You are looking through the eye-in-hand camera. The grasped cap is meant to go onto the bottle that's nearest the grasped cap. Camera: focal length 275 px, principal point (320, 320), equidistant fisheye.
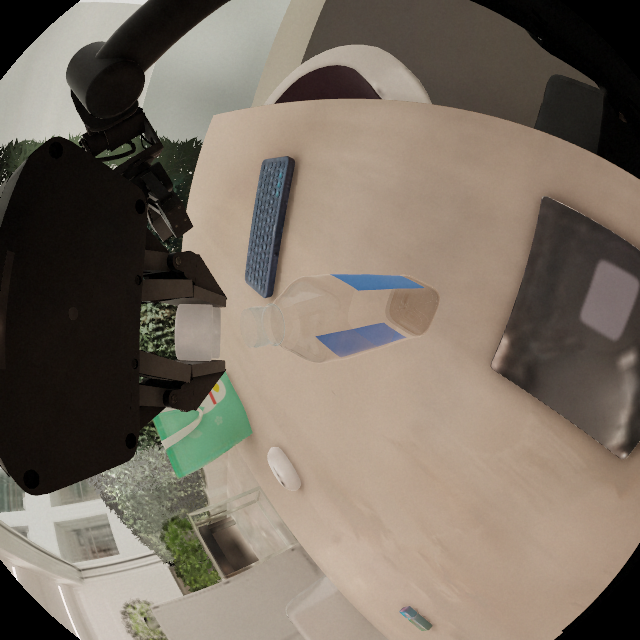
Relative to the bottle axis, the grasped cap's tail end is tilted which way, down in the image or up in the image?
Up
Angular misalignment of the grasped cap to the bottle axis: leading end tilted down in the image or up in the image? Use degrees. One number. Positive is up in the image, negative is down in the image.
-9.8
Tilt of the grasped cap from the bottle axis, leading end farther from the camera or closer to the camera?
Closer
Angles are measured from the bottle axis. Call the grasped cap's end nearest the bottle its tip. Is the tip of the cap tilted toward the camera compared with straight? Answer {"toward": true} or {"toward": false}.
{"toward": true}
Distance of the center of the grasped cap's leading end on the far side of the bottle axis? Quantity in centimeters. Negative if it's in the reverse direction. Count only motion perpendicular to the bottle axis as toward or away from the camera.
-0.8
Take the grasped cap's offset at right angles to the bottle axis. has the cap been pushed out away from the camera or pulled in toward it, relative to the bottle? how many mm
pulled in toward the camera, 8 mm
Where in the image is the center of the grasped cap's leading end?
(219, 333)
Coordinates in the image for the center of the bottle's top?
(251, 327)
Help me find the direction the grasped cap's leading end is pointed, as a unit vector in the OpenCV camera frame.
[0.92, 0.04, 0.40]
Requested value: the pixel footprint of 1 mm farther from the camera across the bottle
0.7
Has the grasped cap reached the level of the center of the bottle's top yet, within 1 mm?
No
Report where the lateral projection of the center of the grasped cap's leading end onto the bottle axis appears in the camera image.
(215, 333)
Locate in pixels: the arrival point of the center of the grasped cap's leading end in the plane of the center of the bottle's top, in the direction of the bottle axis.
(256, 327)
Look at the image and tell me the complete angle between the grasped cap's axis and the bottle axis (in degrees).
18.8°
